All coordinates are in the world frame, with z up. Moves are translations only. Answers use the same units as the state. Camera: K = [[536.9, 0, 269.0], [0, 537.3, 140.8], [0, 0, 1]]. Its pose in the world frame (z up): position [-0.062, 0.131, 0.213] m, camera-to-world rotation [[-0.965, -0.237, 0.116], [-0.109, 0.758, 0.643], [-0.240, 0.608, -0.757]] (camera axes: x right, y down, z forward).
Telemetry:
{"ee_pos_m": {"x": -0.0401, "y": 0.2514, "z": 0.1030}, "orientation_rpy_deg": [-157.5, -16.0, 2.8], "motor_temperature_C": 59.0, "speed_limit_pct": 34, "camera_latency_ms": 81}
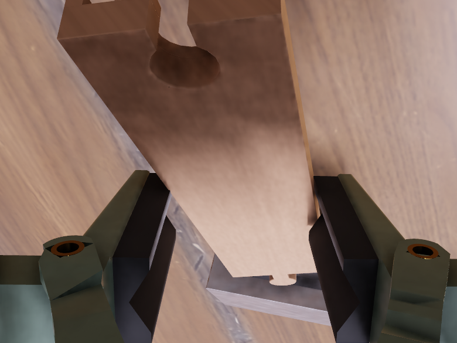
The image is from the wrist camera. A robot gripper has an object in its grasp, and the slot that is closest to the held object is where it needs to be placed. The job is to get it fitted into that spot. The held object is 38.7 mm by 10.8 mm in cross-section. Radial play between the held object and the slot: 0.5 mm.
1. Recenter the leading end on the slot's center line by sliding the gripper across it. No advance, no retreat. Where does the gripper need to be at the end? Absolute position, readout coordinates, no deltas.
{"x": -0.0379, "y": 0.2504, "z": 0.1003}
